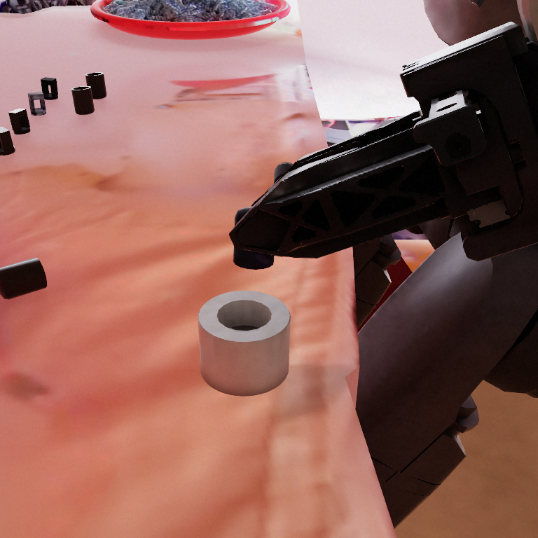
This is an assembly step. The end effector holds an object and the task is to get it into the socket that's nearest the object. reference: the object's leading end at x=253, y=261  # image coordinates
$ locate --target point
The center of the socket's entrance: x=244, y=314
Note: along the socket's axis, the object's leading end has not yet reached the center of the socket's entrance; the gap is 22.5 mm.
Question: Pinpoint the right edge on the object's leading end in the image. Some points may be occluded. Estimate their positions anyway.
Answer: x=274, y=262
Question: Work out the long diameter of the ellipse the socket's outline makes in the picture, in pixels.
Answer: 54
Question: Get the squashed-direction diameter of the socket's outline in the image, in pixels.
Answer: 30
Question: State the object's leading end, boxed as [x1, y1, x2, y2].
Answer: [233, 253, 273, 269]
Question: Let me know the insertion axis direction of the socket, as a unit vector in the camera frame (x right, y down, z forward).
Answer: [-0.01, 0.86, 0.51]
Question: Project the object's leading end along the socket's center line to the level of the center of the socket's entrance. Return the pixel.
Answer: x=253, y=313
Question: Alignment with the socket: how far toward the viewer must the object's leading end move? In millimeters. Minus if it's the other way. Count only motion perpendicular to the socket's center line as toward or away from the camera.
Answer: +1.1
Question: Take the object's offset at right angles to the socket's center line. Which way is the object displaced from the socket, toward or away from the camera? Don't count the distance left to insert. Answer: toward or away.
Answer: away
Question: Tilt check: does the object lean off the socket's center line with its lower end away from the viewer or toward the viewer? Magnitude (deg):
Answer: 7° toward
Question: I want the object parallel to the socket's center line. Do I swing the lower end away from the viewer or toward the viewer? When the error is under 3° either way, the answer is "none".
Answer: Away
